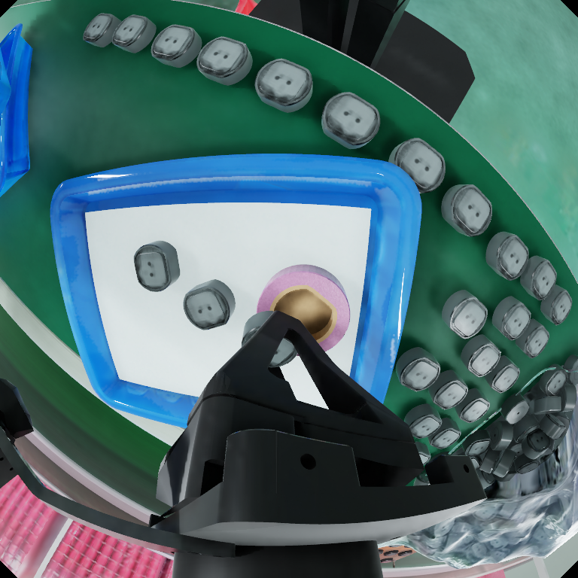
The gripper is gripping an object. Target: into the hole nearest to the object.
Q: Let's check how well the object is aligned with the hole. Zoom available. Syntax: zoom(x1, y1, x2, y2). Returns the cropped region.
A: zoom(180, 210, 380, 410)
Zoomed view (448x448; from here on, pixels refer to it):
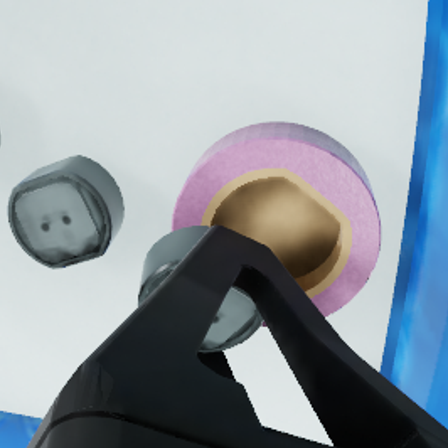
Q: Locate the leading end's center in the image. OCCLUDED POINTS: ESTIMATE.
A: [203, 272]
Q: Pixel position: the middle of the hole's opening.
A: [275, 240]
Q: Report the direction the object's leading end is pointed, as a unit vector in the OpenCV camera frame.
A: [-0.03, -0.50, 0.86]
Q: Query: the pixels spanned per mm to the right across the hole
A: 4.3
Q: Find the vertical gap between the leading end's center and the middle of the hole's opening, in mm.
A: 4.1
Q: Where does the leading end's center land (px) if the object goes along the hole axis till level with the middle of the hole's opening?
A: [206, 264]
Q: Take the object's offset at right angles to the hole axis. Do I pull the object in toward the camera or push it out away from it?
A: Pull it in toward the camera, 9.9 mm.
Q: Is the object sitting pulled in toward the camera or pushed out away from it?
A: Pushed out away from the camera, 9.9 mm.
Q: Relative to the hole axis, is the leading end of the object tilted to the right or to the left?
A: Left
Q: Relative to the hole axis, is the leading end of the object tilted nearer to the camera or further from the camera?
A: Nearer
